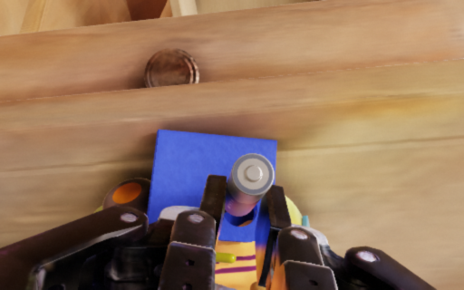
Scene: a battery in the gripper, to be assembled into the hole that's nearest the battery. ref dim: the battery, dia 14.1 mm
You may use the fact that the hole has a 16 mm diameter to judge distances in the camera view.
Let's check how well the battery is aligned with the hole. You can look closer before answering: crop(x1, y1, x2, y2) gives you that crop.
crop(190, 150, 290, 250)
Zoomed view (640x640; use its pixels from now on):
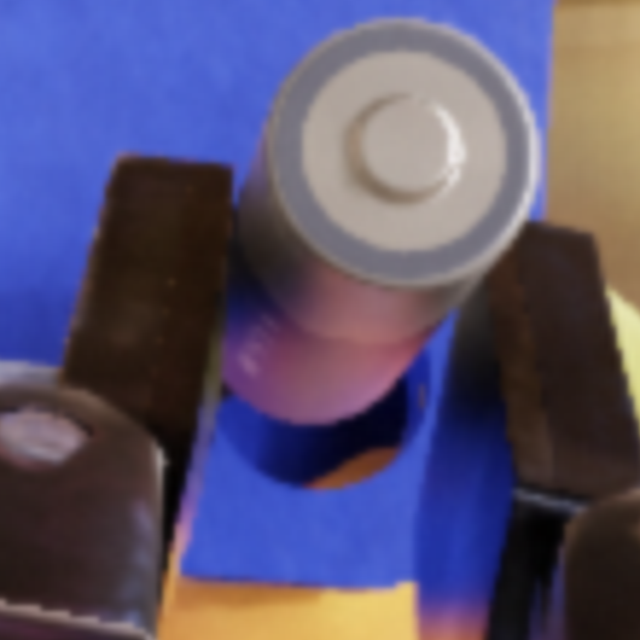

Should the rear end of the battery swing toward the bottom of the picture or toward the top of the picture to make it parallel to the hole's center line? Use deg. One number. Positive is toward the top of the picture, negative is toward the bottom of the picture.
0

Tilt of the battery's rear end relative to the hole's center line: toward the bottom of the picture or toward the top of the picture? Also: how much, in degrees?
0°

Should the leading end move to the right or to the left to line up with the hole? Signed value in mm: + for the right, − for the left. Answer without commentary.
2

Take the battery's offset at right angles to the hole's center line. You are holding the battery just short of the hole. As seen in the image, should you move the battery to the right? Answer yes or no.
Yes

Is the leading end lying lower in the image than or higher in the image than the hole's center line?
Higher

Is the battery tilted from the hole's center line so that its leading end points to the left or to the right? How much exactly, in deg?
0°
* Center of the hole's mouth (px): [318, 375]
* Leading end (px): [307, 318]
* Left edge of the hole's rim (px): [205, 374]
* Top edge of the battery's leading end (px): [307, 213]
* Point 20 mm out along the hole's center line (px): [349, 330]
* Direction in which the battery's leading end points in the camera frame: [-0.08, 0.29, 0.95]
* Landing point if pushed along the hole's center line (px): [287, 353]
